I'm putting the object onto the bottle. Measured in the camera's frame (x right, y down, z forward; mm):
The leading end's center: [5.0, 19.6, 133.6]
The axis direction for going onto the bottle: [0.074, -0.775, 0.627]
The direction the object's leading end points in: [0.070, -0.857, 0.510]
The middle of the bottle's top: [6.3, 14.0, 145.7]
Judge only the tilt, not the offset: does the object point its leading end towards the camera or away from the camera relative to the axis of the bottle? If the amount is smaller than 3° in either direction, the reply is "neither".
towards
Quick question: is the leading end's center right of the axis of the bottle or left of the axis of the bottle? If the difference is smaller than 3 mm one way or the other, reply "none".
none
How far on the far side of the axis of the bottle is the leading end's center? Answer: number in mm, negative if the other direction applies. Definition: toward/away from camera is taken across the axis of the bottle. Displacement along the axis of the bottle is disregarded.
-5.9
